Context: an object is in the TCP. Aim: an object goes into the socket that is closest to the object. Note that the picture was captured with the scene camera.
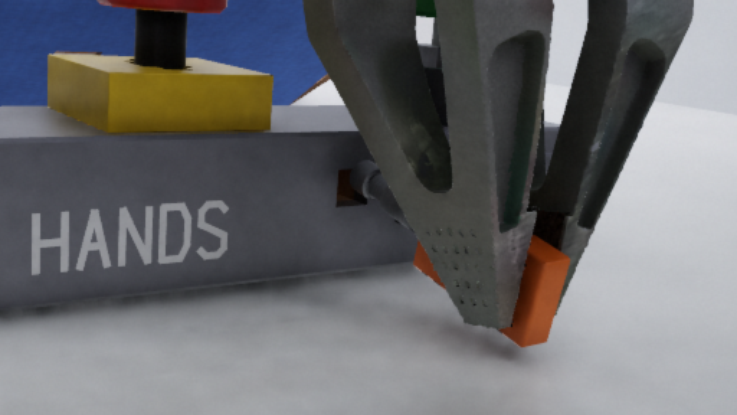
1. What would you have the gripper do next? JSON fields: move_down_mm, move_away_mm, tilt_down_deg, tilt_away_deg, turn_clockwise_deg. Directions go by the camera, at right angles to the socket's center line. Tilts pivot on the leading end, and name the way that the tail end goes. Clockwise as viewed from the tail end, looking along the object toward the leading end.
{"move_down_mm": 3.8, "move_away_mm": 1.7, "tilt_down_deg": -11, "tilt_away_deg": -5, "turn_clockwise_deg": 0}
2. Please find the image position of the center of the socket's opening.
(352, 187)
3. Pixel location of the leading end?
(361, 174)
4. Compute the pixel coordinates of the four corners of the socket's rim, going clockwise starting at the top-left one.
(338, 169), (369, 168), (366, 204), (335, 207)
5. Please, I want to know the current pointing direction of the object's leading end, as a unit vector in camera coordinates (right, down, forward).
[-0.56, -0.41, 0.72]
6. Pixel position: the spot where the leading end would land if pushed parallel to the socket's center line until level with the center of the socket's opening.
(353, 171)
